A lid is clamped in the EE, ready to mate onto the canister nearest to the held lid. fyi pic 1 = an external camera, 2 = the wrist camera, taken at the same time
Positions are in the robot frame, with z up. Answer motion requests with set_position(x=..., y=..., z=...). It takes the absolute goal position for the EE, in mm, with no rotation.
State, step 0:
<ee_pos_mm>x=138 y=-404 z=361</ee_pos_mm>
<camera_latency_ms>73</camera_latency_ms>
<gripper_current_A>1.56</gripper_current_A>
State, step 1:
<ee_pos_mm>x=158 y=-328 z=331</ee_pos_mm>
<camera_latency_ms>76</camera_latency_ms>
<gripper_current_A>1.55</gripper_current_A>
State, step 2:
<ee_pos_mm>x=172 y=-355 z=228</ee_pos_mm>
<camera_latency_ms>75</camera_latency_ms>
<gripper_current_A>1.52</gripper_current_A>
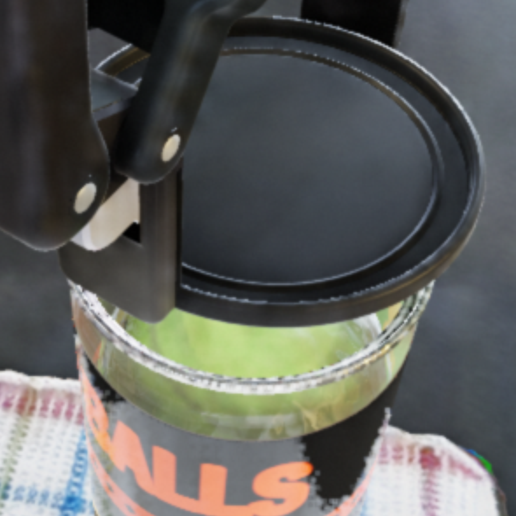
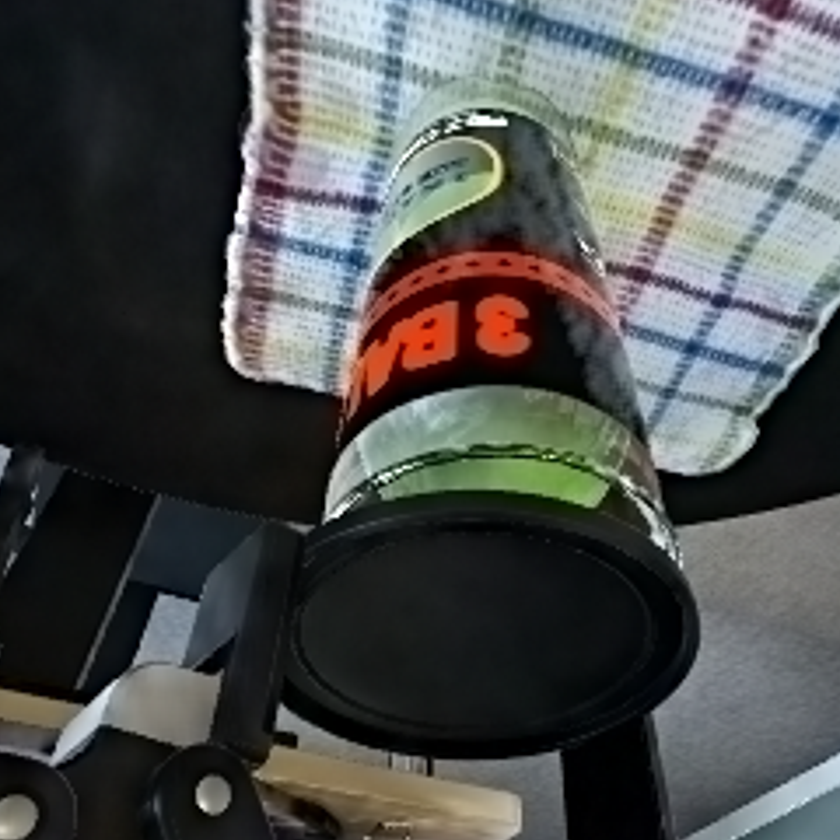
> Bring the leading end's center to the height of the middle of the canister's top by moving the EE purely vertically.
set_position(x=172, y=-355, z=214)

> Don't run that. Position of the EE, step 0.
x=138 y=-404 z=361

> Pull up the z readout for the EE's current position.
228

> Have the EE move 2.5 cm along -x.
set_position(x=147, y=-355, z=228)
